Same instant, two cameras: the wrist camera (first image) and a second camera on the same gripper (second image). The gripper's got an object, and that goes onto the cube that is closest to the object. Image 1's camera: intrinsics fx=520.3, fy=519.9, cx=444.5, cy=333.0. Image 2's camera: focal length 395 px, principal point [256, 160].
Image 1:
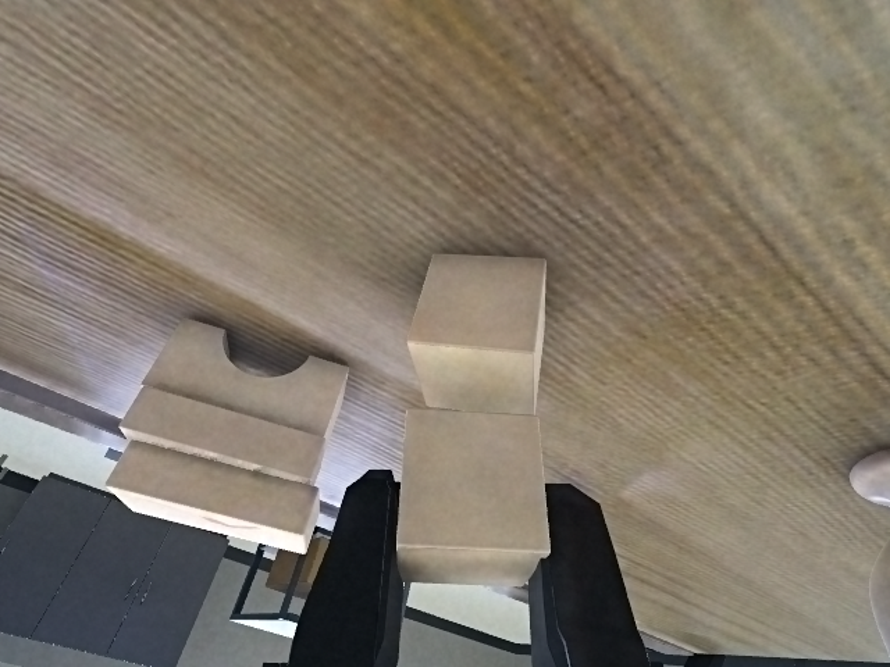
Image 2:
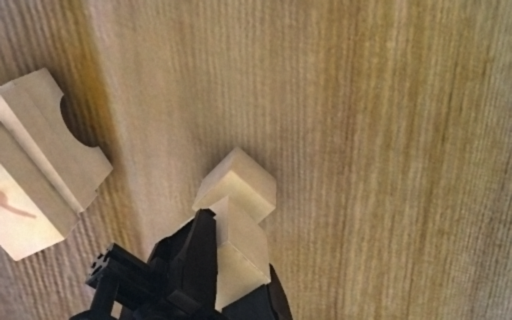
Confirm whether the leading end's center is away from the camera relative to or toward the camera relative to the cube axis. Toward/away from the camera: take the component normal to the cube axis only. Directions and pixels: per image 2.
Away
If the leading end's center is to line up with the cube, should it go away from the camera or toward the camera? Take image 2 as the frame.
Toward
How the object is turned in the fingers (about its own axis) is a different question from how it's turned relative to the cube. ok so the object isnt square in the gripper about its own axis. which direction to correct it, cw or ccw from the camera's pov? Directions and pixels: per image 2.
ccw
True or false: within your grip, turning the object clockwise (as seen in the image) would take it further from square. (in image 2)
True
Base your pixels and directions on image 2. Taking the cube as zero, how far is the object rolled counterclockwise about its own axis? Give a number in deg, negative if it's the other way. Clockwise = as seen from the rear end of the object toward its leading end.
-11.1
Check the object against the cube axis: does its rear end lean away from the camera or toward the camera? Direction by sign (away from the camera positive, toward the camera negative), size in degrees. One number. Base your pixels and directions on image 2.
5.8
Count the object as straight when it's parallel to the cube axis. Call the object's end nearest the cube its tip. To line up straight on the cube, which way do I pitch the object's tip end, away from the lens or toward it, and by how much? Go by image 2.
Away from the lens, 5.8°
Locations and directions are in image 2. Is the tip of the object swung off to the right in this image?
No.
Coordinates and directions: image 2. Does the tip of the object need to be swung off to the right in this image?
Yes.
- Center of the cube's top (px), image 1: [474, 383]
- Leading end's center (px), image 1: [466, 437]
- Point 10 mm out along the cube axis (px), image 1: [467, 419]
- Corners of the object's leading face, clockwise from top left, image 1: [406, 405], [538, 411], [516, 465], [406, 459]
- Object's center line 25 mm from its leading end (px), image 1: [466, 546]
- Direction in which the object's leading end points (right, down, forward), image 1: [0.03, -0.80, 0.60]
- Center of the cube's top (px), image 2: [233, 208]
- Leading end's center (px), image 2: [223, 228]
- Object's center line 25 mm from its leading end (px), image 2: [222, 269]
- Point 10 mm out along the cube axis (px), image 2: [231, 219]
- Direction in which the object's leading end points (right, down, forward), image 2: [-0.06, -0.53, 0.85]
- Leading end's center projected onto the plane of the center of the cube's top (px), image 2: [226, 214]
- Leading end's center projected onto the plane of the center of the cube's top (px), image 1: [474, 394]
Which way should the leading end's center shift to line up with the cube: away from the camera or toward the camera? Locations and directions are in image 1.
Toward
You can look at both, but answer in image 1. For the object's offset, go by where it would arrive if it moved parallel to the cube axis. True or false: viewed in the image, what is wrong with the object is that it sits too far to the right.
True
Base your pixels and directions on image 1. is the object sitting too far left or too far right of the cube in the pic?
too far right
